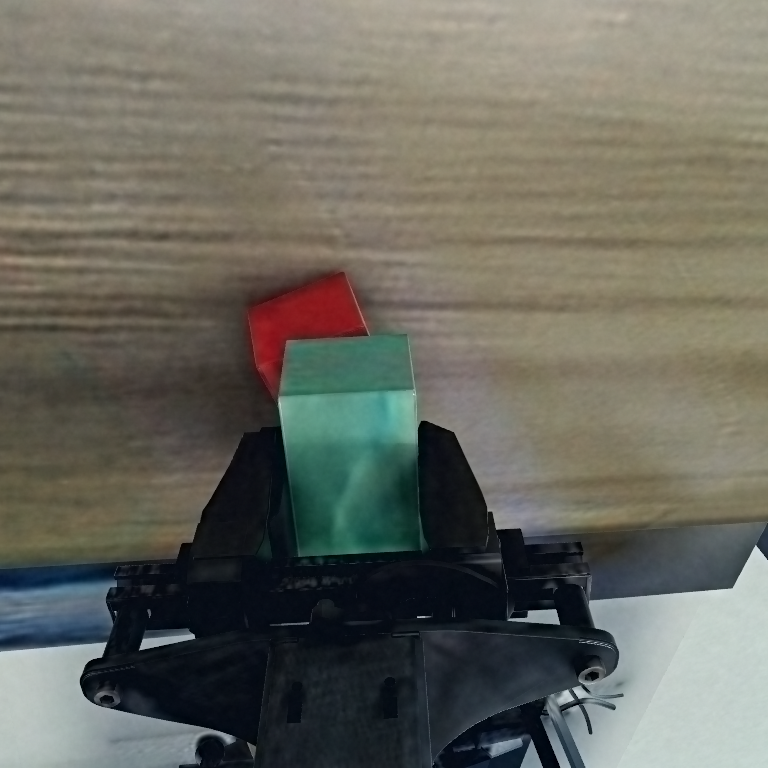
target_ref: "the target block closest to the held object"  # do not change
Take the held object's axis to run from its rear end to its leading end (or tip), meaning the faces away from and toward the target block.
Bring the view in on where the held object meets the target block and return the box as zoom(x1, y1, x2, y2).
zoom(110, 240, 510, 640)
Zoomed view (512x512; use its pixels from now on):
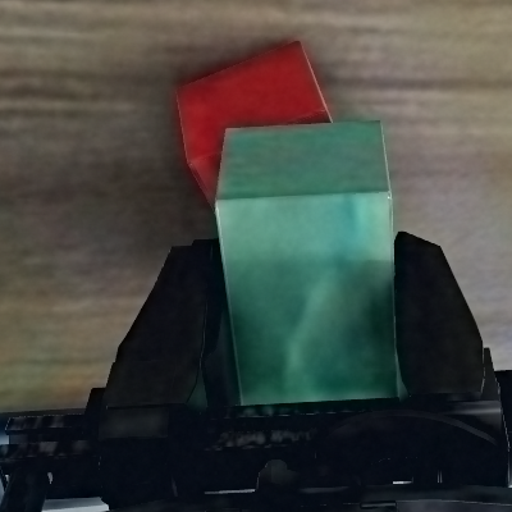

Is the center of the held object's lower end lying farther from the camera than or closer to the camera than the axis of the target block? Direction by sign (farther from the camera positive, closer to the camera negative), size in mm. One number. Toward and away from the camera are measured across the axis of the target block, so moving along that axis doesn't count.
-2.8

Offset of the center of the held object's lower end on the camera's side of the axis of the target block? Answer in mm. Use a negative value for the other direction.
2.8
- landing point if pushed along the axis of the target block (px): (307, 231)

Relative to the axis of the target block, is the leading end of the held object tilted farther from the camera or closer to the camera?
farther

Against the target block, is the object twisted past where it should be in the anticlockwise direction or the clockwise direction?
clockwise

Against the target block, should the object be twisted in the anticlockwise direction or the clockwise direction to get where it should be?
anticlockwise

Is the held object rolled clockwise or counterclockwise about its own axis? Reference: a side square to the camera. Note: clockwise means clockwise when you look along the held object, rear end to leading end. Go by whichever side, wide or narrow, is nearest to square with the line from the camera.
counterclockwise
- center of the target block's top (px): (307, 242)
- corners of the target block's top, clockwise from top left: (185, 163), (325, 106), (411, 308), (291, 356)
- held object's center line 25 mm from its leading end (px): (314, 326)

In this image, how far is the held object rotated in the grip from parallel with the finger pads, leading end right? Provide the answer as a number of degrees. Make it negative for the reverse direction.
-1

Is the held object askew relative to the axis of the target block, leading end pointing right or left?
right

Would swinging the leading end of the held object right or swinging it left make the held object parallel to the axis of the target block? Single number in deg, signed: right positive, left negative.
-8

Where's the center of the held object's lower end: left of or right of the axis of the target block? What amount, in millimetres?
right, 0.7 mm

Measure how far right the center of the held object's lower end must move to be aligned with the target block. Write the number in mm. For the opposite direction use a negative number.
-0.7
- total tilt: 12 deg
